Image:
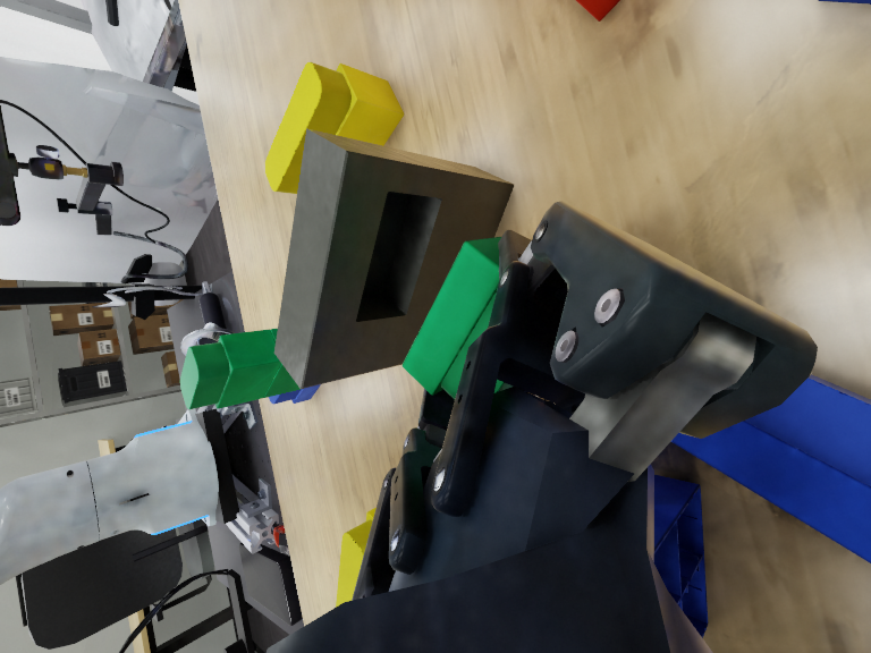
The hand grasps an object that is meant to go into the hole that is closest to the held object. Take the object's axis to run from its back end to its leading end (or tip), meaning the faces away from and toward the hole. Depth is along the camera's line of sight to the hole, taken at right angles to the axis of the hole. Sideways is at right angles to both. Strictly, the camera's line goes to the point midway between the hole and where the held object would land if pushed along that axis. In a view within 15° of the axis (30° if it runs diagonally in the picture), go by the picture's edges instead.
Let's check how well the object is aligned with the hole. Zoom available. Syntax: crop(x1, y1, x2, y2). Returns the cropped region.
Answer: crop(290, 110, 640, 460)
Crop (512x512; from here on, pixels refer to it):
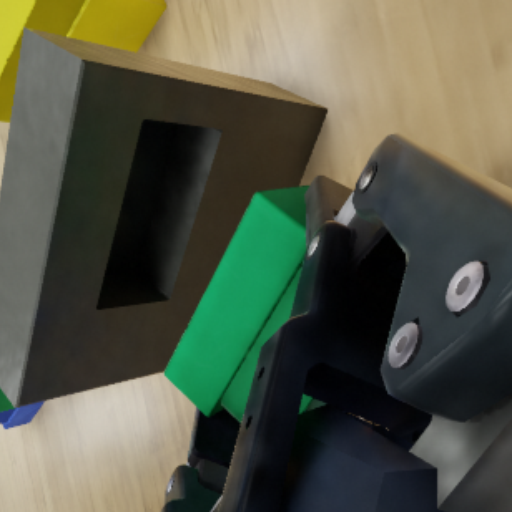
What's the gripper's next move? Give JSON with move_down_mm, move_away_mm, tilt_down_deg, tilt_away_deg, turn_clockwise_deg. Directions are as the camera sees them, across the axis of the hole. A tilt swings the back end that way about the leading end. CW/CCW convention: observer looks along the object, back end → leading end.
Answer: {"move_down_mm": -0.3, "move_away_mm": 0.6, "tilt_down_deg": -3, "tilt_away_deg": -13, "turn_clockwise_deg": 0}
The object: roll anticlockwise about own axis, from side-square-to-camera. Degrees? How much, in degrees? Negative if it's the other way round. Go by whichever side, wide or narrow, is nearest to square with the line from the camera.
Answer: 31
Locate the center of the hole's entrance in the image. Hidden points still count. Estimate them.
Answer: (158, 221)
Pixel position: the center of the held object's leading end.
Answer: (237, 282)
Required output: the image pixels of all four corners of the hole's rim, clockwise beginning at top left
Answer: (143, 118), (222, 129), (169, 300), (95, 310)
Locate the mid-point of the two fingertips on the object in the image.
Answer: (285, 294)
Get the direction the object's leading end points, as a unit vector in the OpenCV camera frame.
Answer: [-0.69, -0.62, 0.36]
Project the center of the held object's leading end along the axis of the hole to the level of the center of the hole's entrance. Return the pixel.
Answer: (156, 221)
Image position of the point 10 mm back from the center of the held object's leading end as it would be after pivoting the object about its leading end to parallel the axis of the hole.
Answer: (261, 300)
